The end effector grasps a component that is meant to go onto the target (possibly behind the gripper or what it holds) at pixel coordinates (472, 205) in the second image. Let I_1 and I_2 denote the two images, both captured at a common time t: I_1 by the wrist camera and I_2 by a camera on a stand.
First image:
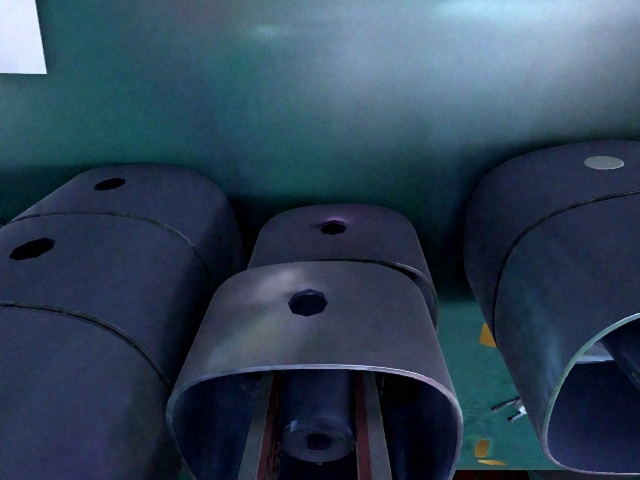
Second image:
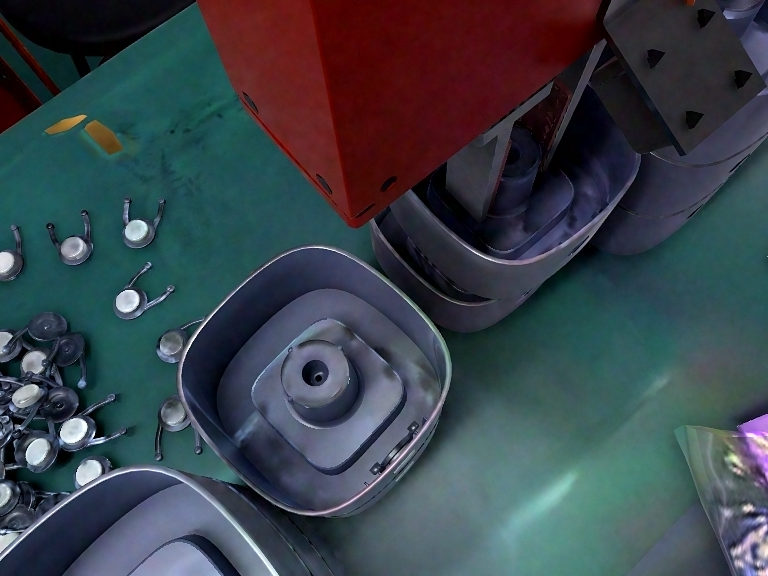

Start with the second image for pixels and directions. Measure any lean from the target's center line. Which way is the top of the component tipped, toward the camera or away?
toward

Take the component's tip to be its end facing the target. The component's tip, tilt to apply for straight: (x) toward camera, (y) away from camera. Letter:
x

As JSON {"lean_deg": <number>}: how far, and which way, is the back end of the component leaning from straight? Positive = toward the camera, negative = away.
{"lean_deg": 1.8}

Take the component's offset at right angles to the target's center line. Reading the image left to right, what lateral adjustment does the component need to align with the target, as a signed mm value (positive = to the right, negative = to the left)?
-9 mm

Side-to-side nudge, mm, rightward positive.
-9 mm

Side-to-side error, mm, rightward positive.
9 mm
